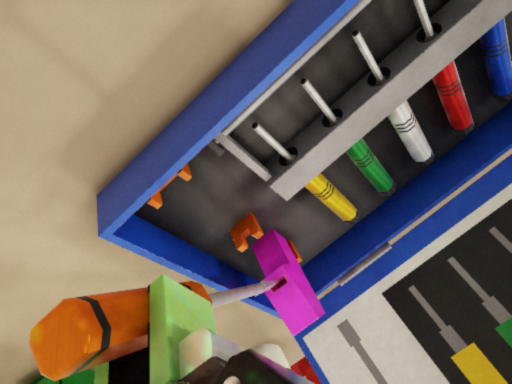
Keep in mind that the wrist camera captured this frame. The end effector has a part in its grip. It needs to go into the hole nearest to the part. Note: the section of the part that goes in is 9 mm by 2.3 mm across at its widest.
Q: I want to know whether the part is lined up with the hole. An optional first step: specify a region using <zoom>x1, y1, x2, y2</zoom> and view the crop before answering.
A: <zoom>210, 240, 310, 340</zoom>
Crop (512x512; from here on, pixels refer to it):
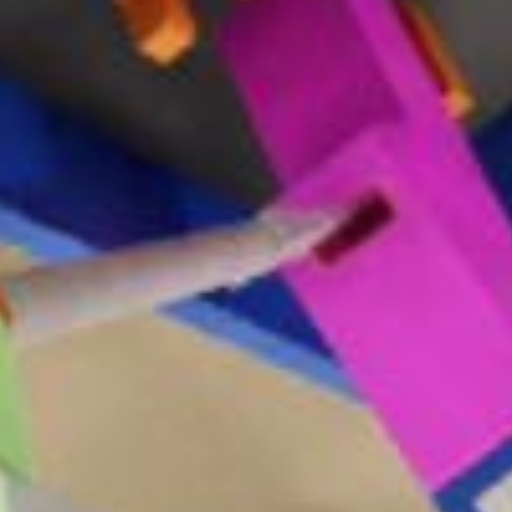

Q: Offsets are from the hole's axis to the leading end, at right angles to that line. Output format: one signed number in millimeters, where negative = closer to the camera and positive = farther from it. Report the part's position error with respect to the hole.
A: 2.8

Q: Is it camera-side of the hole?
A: No.
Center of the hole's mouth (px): [349, 225]
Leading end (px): [322, 229]
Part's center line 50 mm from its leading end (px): [163, 270]
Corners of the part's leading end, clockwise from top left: [290, 244], [345, 201], [354, 215], [299, 258]
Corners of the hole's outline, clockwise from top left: [303, 236], [373, 181], [396, 214], [325, 269]
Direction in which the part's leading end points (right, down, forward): [0.36, 0.14, 0.92]
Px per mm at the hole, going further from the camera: 7.6
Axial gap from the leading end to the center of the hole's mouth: 2.4 mm
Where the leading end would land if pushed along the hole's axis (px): [328, 228]
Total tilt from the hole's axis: 1°
